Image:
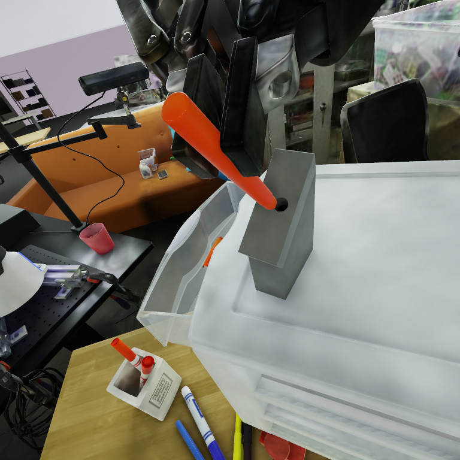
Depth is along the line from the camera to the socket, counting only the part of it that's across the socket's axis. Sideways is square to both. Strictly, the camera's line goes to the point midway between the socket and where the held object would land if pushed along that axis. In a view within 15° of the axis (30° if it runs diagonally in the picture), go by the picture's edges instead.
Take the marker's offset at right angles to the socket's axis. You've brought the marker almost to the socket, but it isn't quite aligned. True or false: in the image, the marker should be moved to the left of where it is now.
False

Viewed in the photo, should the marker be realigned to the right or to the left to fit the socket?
Right

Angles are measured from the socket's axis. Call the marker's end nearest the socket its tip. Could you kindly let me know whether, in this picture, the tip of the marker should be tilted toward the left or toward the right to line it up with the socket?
The tip should be tilted toward the left.

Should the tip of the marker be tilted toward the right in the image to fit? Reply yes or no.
no
